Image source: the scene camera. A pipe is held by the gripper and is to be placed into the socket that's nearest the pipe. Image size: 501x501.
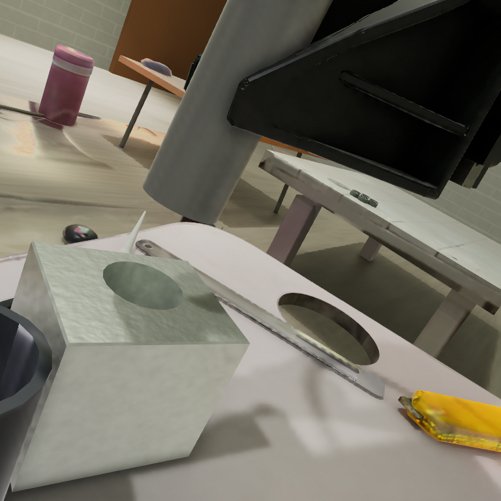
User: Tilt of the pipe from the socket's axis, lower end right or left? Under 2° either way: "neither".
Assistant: Left

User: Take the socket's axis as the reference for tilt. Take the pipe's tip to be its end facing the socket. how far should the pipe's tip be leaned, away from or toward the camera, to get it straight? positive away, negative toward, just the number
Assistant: +3°

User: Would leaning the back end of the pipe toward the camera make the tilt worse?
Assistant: No

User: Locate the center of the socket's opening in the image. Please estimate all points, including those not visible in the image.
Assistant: [144, 284]

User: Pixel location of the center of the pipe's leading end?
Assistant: [180, 202]

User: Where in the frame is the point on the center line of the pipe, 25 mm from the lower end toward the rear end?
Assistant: [214, 133]

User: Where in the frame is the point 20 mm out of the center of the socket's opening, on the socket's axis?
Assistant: [164, 236]

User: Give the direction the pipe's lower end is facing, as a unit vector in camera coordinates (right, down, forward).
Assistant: [-0.47, 0.84, 0.27]

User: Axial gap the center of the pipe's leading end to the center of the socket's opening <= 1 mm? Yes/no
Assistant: No

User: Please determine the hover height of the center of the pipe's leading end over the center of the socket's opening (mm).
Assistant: 33

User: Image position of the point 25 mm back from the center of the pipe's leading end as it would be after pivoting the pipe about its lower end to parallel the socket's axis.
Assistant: [210, 132]

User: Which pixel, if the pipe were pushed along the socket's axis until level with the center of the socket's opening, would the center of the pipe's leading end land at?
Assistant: [146, 284]
